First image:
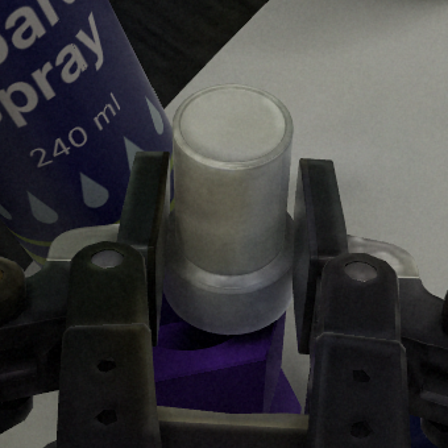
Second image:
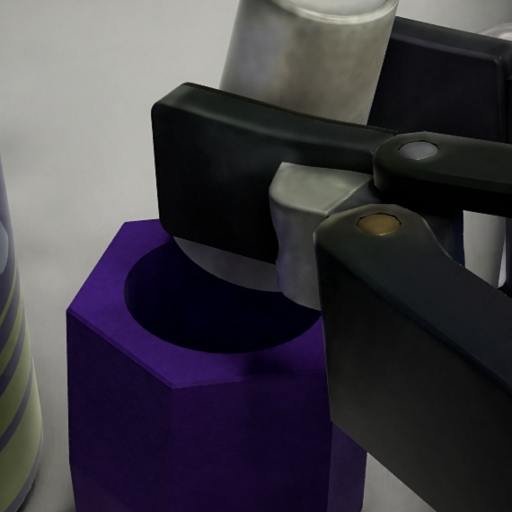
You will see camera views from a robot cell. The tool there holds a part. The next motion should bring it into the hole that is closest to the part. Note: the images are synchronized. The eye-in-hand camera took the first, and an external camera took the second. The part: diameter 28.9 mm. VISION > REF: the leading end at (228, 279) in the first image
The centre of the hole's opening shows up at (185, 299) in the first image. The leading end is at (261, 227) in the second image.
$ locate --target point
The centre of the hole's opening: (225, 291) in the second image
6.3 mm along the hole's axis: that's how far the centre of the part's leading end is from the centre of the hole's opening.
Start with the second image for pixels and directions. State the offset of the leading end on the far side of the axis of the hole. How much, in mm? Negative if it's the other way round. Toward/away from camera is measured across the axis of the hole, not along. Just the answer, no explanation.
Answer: 7.8
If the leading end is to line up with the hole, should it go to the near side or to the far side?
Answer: near side
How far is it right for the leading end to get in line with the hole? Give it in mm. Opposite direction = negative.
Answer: -5.1
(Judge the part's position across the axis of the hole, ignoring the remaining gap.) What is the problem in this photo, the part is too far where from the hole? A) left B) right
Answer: B
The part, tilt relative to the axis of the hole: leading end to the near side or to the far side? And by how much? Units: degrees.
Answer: far side, 6°
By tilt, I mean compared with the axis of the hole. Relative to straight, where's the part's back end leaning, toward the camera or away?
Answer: It's leaning toward the camera.
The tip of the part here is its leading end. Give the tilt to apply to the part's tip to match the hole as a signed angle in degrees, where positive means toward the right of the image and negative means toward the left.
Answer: +9°
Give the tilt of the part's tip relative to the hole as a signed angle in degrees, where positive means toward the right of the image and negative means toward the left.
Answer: -9°
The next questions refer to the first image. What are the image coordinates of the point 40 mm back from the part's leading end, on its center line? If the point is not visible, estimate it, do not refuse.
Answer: (232, 149)
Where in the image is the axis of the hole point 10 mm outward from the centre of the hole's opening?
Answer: (185, 265)
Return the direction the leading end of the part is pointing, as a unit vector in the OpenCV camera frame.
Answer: [0.01, 0.63, 0.77]
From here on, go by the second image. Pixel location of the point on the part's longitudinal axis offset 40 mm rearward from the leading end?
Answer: (315, 12)
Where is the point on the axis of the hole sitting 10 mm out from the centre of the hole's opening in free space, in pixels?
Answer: (227, 235)
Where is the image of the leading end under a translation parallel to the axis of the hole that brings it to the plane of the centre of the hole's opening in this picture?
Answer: (260, 261)
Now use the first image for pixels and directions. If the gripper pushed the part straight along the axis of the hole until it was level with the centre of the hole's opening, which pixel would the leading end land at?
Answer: (228, 300)
